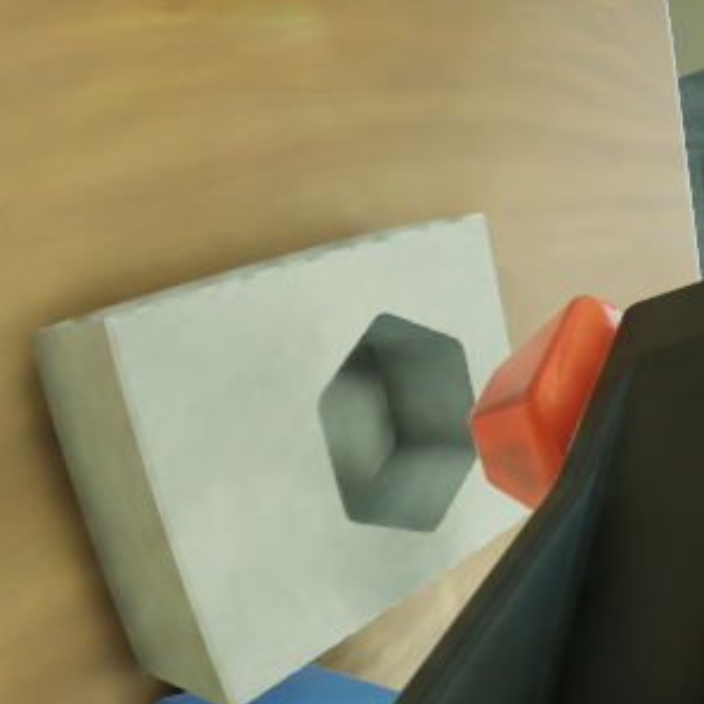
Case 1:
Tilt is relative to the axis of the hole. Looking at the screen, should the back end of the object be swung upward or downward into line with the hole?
downward
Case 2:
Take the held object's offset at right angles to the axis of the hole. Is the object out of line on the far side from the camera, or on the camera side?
On the camera side, 2 mm.
